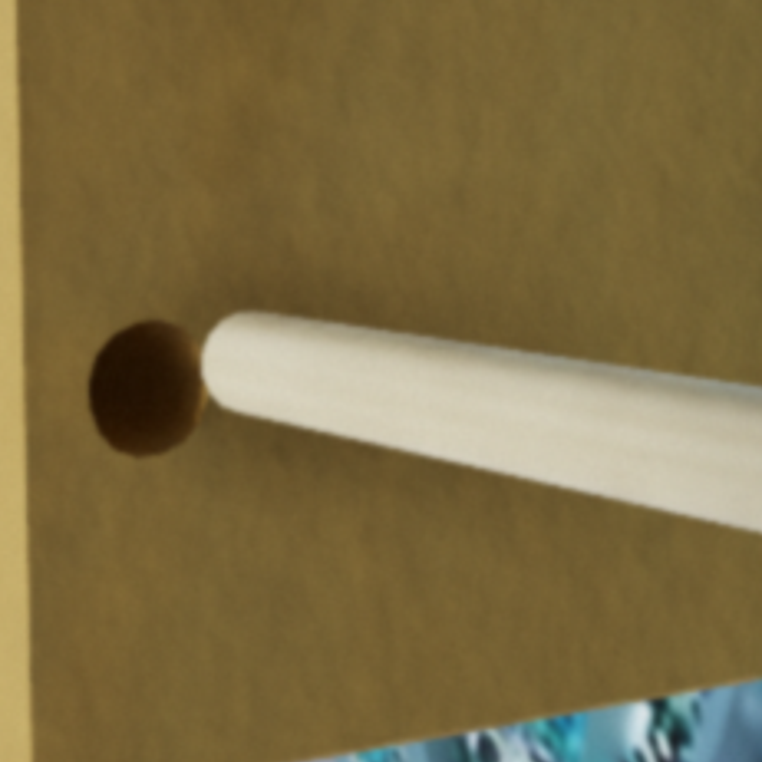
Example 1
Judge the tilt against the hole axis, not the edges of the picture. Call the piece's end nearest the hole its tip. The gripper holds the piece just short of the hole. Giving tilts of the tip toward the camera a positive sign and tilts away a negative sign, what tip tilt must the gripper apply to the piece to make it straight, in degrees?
+9°
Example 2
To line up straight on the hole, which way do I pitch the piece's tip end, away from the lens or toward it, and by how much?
Toward the lens, 9°
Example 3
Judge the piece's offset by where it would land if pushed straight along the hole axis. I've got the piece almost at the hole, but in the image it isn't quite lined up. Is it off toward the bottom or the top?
top
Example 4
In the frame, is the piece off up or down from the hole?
up
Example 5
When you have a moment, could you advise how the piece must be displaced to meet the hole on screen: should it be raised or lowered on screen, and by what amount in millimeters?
Lowered, 3 mm
